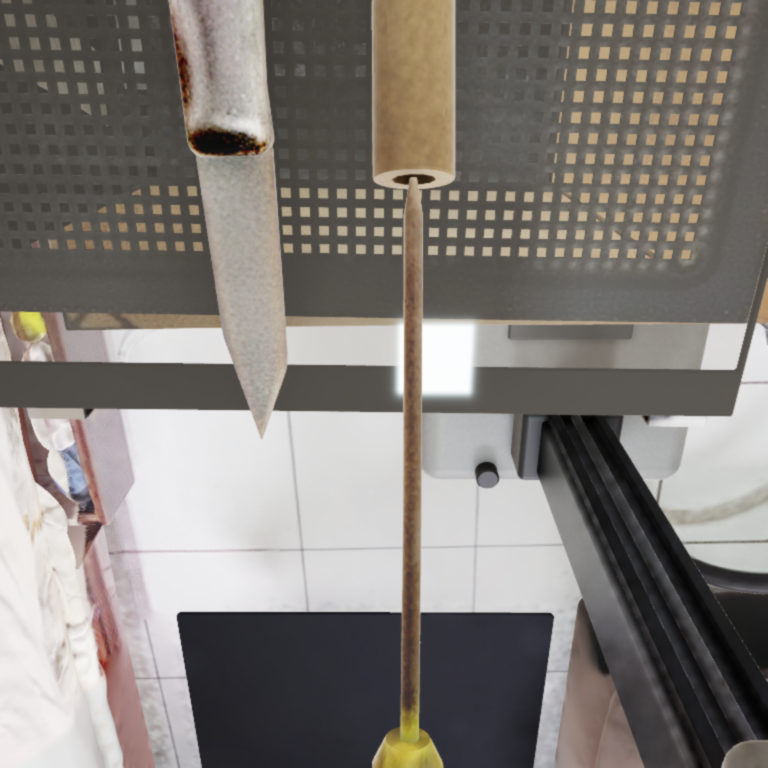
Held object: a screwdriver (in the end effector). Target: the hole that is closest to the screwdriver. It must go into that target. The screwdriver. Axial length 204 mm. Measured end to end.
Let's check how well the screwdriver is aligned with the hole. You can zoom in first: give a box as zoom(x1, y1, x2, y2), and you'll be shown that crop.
zoom(290, 90, 480, 280)
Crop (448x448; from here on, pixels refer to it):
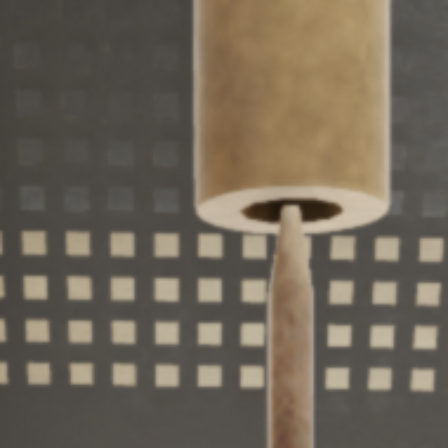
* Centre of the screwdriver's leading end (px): (291, 207)
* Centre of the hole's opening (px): (292, 211)
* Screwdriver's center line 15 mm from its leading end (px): (289, 369)
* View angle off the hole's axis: 76°
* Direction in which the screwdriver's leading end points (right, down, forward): [0.01, -1.00, -0.04]
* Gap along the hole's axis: 2 mm
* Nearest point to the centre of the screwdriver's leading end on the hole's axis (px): (292, 228)
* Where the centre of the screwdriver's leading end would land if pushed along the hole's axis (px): (290, 189)
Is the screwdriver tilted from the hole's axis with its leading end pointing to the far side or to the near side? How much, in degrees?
0°
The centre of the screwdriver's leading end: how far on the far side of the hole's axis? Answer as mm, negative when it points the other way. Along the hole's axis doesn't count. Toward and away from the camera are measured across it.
-8
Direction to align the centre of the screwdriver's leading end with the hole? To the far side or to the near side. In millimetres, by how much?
Far side, 8 mm
